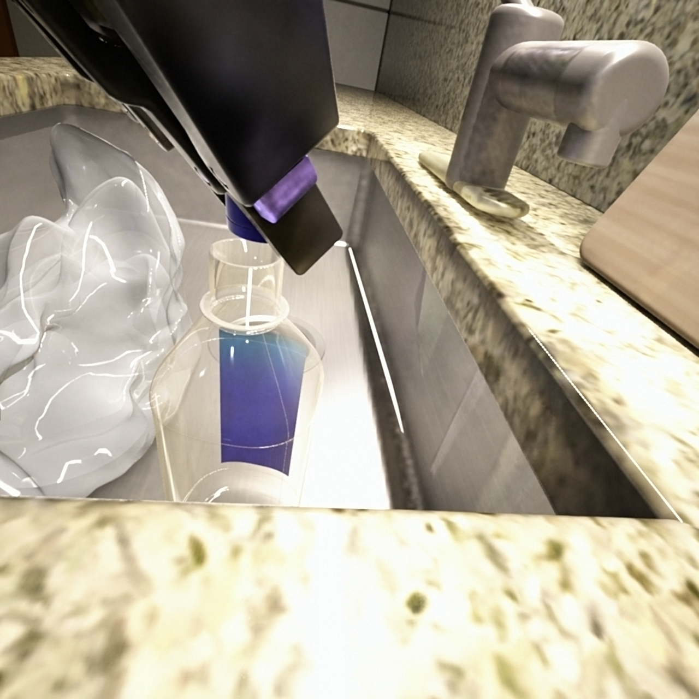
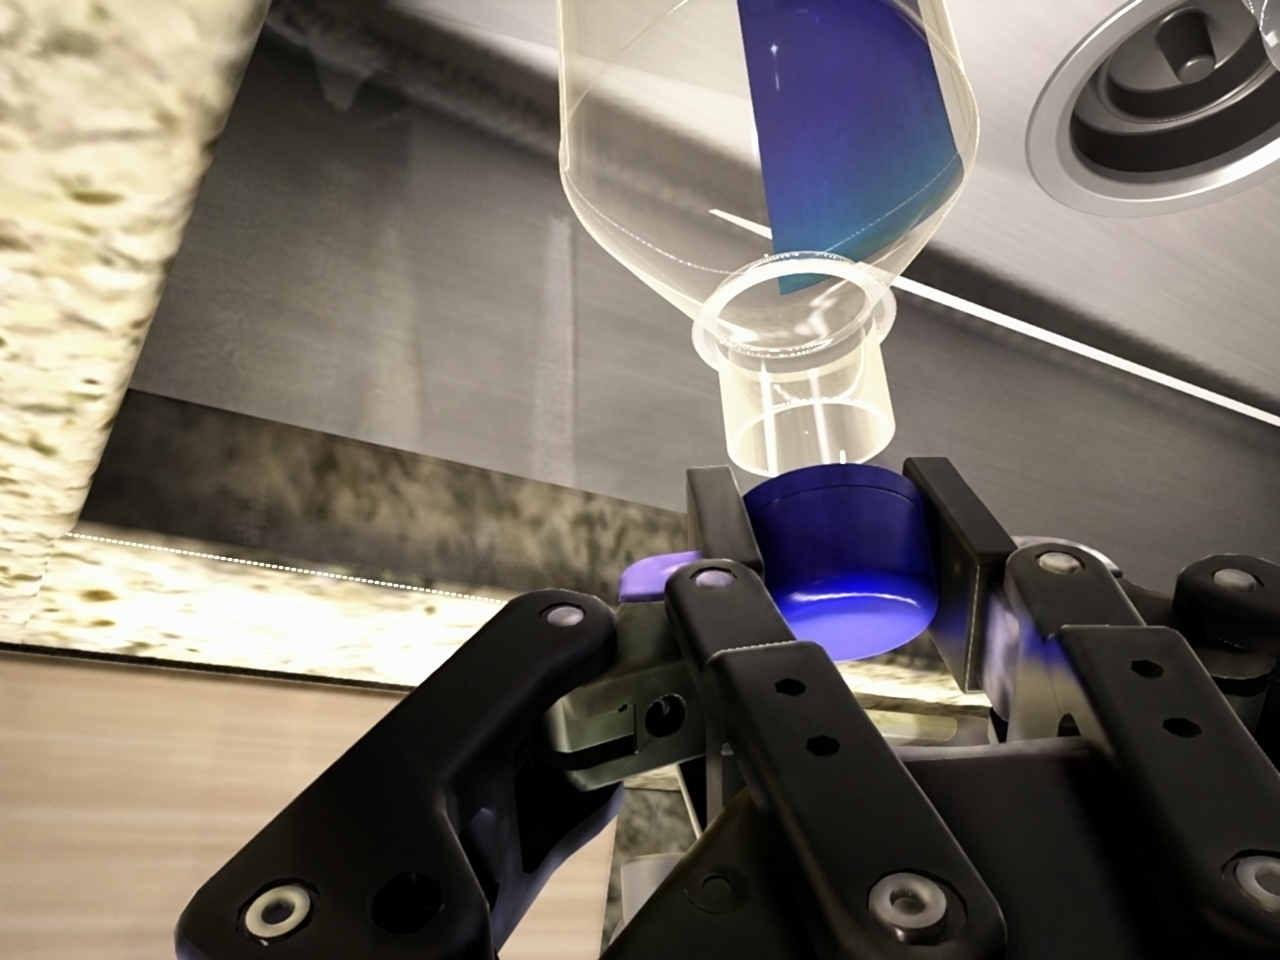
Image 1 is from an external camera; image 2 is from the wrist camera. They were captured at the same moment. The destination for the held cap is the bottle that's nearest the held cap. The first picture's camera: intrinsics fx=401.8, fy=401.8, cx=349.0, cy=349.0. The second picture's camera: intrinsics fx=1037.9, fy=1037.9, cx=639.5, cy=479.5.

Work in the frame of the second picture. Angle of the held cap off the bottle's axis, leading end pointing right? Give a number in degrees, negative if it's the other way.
-0.8
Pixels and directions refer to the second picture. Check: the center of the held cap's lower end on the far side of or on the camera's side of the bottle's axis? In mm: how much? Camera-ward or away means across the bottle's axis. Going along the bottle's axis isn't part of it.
far side, 10.3 mm
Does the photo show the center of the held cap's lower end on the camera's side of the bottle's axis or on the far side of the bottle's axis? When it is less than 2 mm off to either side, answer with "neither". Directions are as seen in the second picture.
far side
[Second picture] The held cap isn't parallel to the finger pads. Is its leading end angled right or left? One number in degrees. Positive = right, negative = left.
0.1
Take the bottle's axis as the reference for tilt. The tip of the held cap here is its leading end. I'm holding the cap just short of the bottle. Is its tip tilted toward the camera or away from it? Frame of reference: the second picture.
Away from the camera.
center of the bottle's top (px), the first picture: (247, 252)
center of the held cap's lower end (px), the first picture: (271, 225)
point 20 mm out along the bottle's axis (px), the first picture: (249, 192)
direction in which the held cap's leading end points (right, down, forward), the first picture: [-0.10, 0.77, 0.63]
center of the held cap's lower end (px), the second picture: (822, 514)
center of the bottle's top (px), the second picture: (810, 439)
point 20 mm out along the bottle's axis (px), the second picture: (829, 562)
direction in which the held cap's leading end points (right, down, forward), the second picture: [-0.05, -0.84, 0.54]
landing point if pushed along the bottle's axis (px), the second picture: (816, 469)
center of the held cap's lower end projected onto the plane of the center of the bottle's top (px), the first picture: (270, 247)
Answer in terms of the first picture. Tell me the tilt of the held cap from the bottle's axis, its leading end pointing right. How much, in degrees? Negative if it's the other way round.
4.8
